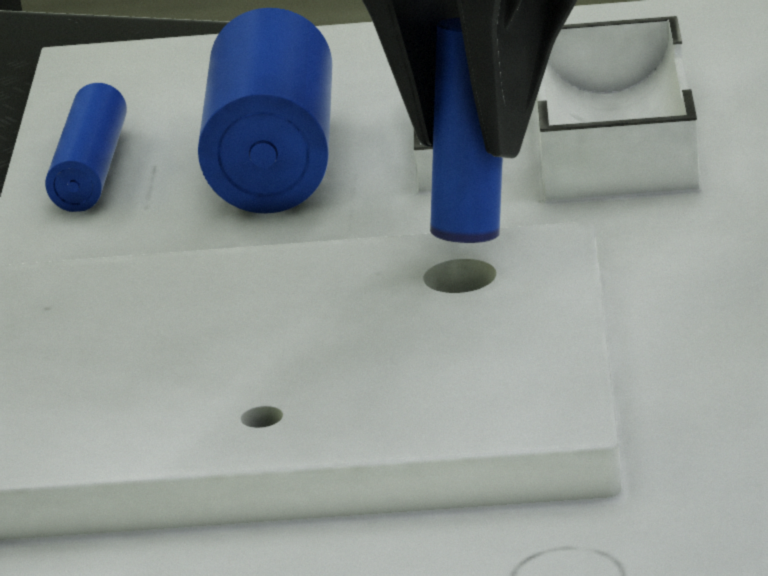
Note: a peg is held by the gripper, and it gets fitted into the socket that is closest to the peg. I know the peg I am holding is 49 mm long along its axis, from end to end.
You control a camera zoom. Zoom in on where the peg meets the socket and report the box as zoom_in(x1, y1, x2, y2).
zoom_in(330, 40, 680, 390)
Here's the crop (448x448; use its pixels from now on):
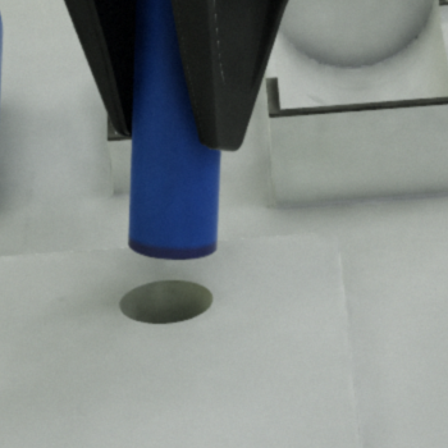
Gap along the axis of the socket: 9.0 mm
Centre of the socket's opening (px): (166,301)
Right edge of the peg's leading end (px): (217,250)
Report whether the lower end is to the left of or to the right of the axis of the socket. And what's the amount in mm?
2.0 mm right
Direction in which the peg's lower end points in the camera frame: [-0.03, 0.96, 0.28]
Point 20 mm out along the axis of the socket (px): (157,202)
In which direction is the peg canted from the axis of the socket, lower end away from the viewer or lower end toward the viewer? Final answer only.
Toward
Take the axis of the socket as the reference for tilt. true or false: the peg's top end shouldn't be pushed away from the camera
true
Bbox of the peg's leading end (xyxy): [128, 237, 216, 260]
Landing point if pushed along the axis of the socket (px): (176,292)
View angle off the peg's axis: 75°
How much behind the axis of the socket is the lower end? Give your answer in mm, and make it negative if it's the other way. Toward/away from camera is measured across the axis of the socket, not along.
3.0
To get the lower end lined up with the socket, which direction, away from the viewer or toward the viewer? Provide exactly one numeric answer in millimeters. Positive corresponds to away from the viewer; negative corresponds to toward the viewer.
-3.0
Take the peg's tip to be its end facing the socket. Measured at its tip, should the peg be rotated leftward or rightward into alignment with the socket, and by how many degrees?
Rightward, 7°
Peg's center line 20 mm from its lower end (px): (177,141)
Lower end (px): (172,248)
